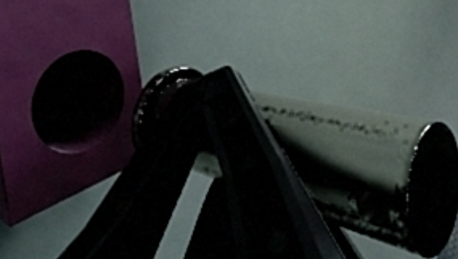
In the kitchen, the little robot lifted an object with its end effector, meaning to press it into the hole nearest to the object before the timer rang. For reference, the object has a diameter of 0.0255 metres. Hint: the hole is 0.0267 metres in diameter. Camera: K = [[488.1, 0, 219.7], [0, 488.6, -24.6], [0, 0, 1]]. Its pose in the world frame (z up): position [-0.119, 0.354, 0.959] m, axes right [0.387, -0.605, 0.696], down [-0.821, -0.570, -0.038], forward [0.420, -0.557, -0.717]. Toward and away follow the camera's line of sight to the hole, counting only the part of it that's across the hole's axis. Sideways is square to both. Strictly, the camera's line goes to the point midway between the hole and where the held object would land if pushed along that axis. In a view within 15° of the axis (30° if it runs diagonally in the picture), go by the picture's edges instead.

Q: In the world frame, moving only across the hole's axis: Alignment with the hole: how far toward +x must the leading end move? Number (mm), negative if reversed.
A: -4.6
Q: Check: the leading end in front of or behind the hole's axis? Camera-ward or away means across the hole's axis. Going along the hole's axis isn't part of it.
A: Behind
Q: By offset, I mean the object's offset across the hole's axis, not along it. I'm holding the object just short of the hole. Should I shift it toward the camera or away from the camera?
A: I should shift it toward the camera.
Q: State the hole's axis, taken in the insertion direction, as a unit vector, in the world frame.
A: [0.00, 0.00, -1.00]
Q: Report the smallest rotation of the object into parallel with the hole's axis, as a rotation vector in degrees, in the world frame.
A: [0, 0, 0]
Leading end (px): (173, 118)
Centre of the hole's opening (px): (81, 100)
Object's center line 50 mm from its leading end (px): (352, 165)
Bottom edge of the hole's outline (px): (63, 152)
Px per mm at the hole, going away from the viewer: 3.3
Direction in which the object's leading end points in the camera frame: [-0.69, 0.04, 0.72]
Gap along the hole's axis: 23.3 mm
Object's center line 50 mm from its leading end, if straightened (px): (353, 167)
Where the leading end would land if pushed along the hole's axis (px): (121, 104)
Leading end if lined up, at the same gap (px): (130, 115)
